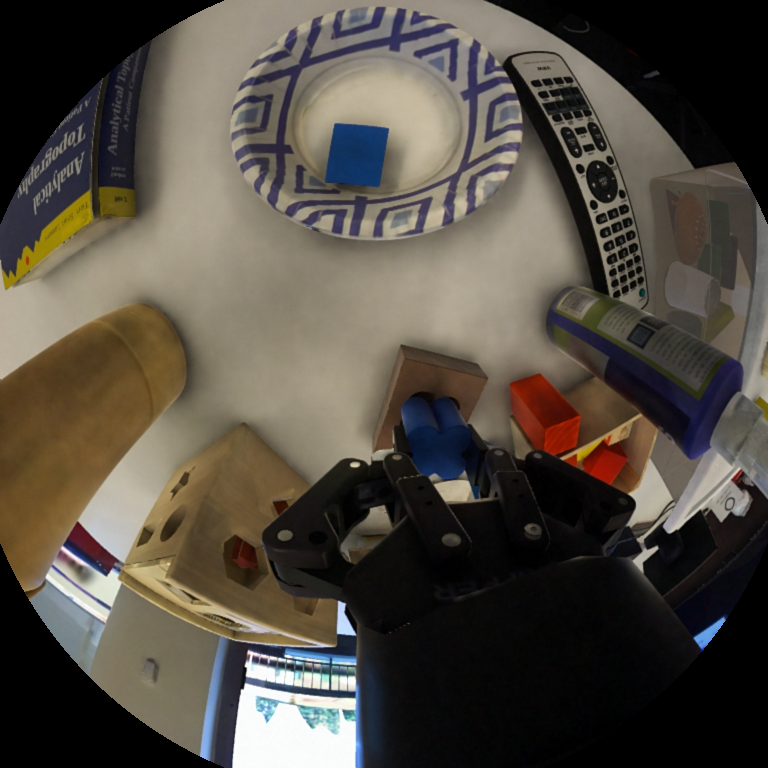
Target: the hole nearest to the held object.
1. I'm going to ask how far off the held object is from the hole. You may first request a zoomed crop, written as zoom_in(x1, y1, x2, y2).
zoom_in(360, 370, 490, 500)
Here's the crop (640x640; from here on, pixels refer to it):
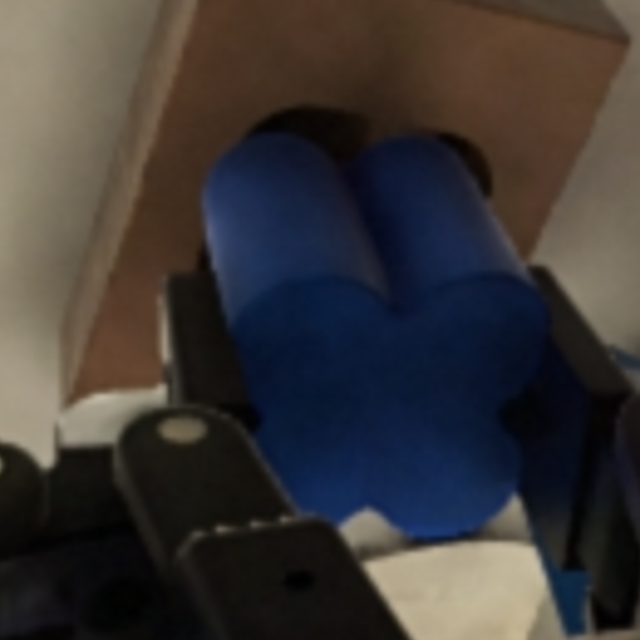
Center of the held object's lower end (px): (332, 255)
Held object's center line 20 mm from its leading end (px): (357, 330)
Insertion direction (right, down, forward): [-0.04, -0.48, 0.88]
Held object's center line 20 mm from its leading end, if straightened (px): (358, 350)
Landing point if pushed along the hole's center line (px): (327, 236)
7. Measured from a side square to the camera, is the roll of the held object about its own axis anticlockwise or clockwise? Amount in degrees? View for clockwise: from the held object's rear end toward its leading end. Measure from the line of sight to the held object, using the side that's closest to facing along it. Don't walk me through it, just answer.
21 degrees clockwise
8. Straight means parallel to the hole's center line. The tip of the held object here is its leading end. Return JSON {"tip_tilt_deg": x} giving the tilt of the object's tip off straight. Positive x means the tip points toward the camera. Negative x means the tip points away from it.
{"tip_tilt_deg": -9}
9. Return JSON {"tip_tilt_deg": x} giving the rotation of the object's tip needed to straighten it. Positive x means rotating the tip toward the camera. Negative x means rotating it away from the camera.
{"tip_tilt_deg": 9}
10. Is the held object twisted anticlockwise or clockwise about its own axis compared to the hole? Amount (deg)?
13 degrees anticlockwise
